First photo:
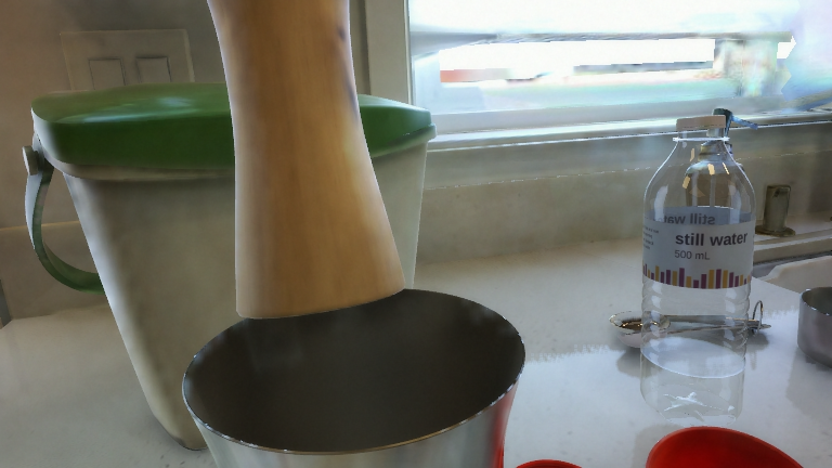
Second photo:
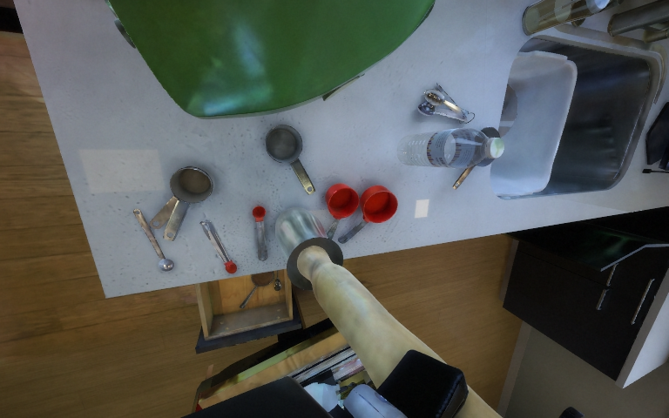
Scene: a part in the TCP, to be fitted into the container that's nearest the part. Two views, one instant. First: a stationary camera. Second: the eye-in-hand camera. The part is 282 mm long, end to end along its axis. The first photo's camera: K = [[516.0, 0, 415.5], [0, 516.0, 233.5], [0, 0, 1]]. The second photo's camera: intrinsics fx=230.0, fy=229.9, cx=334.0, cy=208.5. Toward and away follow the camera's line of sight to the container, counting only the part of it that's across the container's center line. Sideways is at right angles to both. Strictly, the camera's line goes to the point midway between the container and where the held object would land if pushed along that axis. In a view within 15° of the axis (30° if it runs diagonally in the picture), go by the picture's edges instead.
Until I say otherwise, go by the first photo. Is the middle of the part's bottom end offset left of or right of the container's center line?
left
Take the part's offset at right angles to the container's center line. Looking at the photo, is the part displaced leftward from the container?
Yes
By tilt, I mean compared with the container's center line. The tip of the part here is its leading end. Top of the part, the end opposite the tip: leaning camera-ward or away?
Away
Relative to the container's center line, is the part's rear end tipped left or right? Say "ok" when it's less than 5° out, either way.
ok
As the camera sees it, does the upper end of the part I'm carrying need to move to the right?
Yes
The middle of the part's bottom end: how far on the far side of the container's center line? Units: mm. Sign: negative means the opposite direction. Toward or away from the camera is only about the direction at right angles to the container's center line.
+9
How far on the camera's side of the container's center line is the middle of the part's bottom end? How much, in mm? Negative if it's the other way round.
-9
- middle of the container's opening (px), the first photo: [359, 349]
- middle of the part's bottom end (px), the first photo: [324, 303]
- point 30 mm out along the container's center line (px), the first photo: [349, 230]
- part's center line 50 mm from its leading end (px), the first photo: [295, 108]
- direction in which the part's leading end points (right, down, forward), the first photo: [0.15, 0.99, 0.02]
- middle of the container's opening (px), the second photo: [316, 264]
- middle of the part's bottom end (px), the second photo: [313, 261]
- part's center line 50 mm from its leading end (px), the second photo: [322, 272]
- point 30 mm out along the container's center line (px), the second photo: [322, 276]
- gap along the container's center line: 9 mm
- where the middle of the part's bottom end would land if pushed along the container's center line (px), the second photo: [311, 258]
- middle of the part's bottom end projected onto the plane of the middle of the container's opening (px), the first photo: [328, 336]
